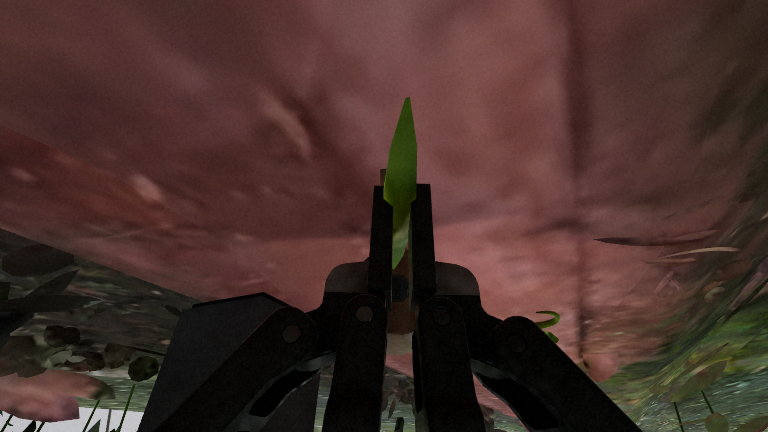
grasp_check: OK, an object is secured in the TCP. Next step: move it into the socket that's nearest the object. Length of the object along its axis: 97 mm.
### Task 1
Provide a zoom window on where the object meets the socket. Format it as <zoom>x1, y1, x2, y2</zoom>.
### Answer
<zoom>330, 200, 450, 320</zoom>
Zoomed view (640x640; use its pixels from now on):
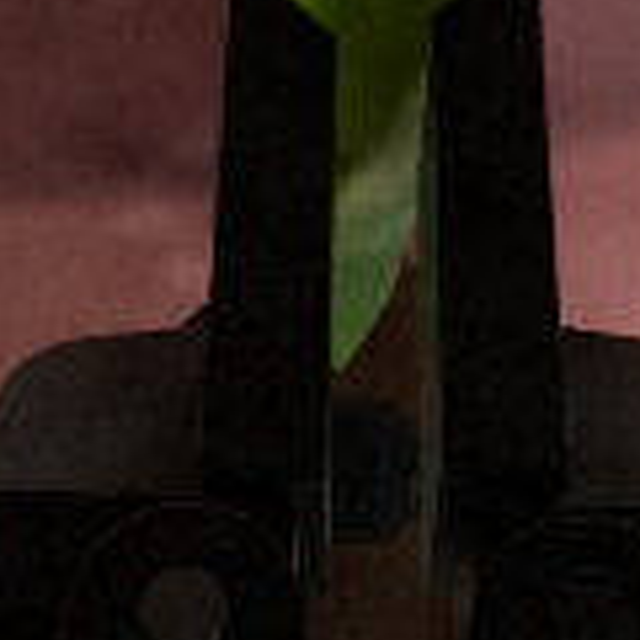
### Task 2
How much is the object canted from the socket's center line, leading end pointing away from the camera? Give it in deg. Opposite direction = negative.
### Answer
2
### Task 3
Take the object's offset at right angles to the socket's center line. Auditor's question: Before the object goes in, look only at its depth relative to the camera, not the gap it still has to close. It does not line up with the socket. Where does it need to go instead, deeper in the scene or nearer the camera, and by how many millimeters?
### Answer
Nearer the camera, 8.1 mm
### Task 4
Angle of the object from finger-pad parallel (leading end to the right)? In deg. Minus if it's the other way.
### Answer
-1
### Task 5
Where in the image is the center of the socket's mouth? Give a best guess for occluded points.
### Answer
(353, 468)
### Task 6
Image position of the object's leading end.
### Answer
(339, 365)
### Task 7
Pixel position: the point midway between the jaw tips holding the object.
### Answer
(377, 20)
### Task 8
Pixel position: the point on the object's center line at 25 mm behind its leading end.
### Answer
(349, 233)
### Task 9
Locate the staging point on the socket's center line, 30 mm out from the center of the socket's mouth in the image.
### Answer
(361, 313)
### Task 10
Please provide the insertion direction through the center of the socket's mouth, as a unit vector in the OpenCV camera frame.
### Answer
[0.01, 0.57, 0.82]
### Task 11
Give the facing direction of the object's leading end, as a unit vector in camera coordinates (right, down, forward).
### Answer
[-0.01, 0.54, 0.84]
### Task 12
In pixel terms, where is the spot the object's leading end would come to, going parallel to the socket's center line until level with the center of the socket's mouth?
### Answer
(338, 383)
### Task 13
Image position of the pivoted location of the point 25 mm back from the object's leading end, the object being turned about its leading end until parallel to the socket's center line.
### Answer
(343, 225)
